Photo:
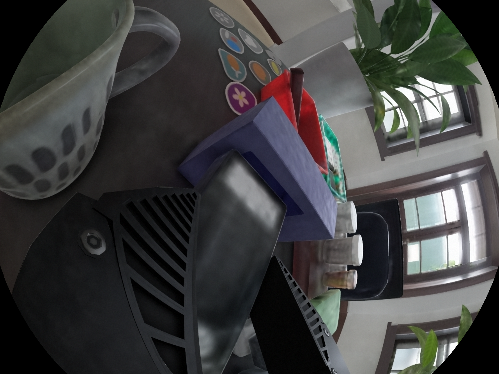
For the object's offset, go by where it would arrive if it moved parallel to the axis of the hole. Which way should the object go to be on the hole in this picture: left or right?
right

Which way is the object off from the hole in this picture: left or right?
left

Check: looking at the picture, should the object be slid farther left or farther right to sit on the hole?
Farther right

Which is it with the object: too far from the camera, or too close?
Too close to the camera, 3.6 mm.

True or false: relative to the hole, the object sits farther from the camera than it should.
False

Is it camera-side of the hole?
Yes.
